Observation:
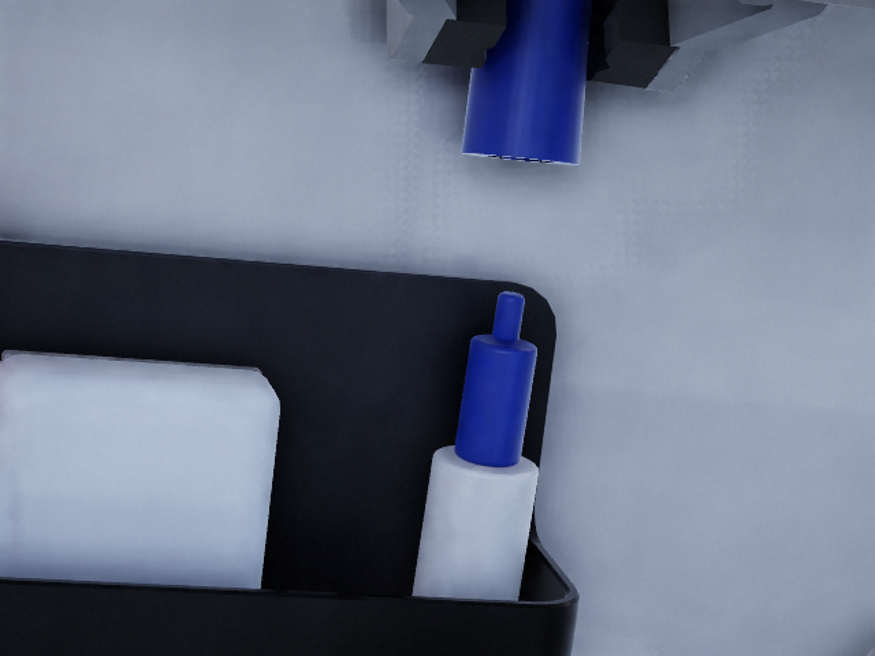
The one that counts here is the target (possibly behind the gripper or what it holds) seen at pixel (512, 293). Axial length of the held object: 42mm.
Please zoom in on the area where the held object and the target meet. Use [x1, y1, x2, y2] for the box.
[300, 0, 740, 440]
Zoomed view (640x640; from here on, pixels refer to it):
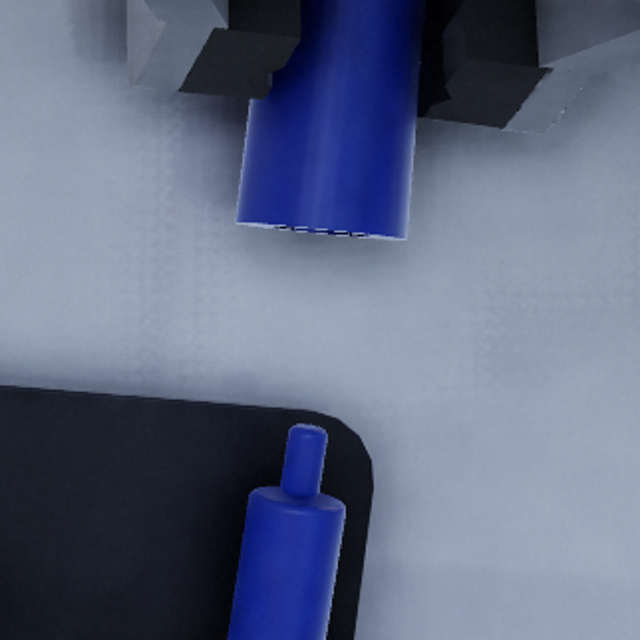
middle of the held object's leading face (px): (320, 231)
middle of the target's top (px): (309, 426)
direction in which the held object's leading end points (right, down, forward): [-0.10, 0.99, 0.05]
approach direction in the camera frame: [-0.12, 0.97, 0.19]
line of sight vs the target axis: 80 degrees
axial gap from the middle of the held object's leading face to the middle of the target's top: 21.8 mm
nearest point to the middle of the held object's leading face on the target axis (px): (335, 232)
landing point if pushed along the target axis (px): (294, 425)

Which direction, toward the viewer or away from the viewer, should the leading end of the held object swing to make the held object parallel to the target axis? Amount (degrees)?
away, 8 degrees

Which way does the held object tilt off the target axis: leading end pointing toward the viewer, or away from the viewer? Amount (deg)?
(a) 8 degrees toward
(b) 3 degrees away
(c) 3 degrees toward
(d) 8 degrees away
a

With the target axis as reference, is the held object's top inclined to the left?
yes

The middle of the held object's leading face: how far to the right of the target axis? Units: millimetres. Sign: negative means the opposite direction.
-1.6

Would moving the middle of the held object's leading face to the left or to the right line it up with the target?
right
